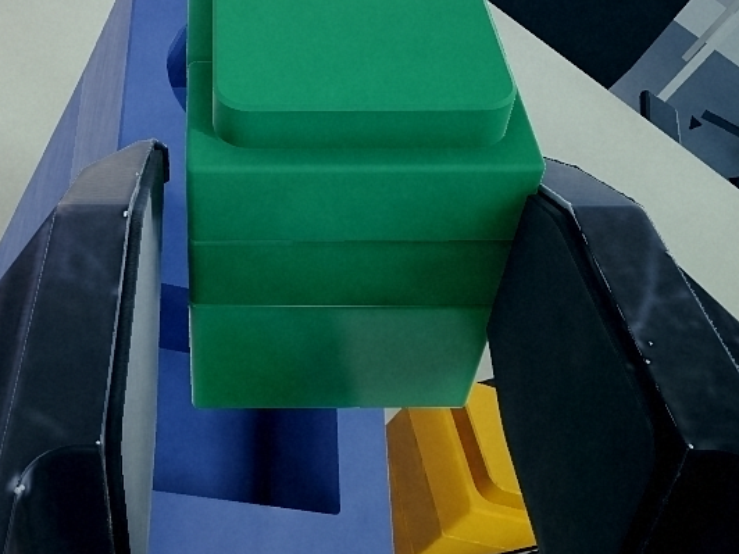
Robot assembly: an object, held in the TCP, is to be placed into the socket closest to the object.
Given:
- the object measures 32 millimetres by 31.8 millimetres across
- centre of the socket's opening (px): [243, 395]
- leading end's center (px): [318, 300]
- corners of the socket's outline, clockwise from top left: [149, 280], [333, 317], [341, 515], [134, 488]
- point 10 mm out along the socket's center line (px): [269, 374]
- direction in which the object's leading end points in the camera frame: [0.00, 0.71, 0.71]
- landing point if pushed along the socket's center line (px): [216, 387]
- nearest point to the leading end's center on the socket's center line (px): [349, 311]
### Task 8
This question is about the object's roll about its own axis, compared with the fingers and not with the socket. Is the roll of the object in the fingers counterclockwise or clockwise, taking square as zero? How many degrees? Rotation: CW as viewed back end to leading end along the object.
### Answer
counterclockwise, 0.6 degrees
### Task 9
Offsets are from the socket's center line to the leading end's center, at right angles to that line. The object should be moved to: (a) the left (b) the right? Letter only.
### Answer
b
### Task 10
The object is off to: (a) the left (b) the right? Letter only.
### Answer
a
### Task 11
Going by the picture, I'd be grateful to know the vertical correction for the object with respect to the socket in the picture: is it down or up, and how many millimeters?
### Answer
Down, 1 mm
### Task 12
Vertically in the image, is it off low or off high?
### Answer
High
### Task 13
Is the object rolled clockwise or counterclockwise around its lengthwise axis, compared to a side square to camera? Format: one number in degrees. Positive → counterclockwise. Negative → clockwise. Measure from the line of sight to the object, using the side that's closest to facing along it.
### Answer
9.9
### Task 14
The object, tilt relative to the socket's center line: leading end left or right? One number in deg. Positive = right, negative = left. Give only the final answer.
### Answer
21.2
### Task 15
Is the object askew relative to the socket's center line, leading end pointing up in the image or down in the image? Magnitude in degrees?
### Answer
down, 13.7 degrees
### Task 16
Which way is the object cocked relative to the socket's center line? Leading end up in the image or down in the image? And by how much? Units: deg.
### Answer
down, 13.7 degrees
